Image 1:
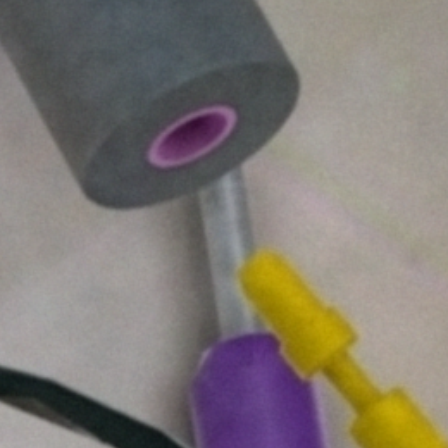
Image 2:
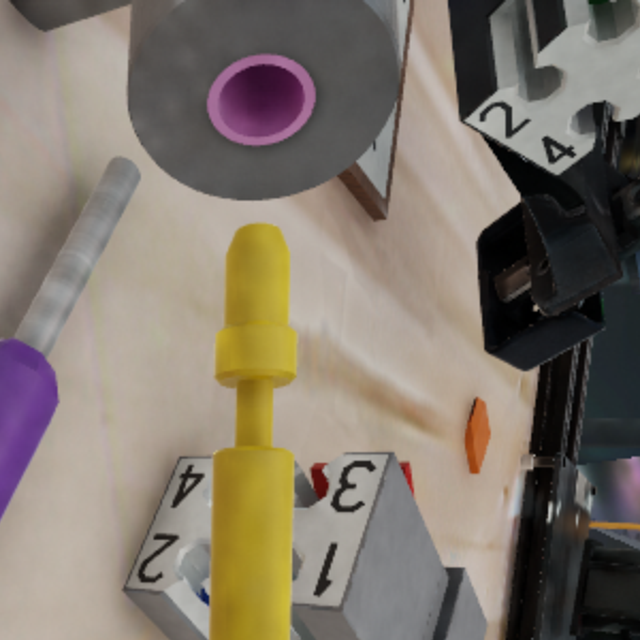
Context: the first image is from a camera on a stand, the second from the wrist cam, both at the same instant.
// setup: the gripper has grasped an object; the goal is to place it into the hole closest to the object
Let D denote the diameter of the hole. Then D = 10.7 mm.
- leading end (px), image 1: [250, 260]
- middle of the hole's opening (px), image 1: [192, 136]
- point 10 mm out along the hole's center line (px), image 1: [225, 195]
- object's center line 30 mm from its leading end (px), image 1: [393, 432]
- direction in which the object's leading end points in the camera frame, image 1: [-0.63, -0.77, 0.07]
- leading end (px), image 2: [258, 230]
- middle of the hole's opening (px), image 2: [260, 102]
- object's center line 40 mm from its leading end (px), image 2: [250, 574]
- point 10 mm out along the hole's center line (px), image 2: [261, 167]
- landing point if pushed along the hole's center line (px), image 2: [258, 91]
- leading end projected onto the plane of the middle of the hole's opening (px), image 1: [182, 138]

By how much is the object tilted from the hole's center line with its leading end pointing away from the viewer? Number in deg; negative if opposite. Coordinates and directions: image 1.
-17

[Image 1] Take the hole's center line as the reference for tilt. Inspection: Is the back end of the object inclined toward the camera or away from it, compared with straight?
The back end is inclined 17° away from the camera.

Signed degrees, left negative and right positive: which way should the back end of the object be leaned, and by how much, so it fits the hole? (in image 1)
-10°

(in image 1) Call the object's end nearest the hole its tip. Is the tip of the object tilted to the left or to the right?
The tip is tilted to the left.

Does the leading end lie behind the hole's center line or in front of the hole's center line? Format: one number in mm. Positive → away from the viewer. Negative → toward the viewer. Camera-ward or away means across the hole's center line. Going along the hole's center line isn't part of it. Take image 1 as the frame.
-1.2

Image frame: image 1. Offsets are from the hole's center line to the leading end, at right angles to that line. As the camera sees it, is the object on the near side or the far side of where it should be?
the near side

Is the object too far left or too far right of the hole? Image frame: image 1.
left

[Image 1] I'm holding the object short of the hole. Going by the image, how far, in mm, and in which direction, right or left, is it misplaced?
1.3 mm, left

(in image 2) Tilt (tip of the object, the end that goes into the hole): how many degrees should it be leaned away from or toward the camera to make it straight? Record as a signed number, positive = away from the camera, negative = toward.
20°
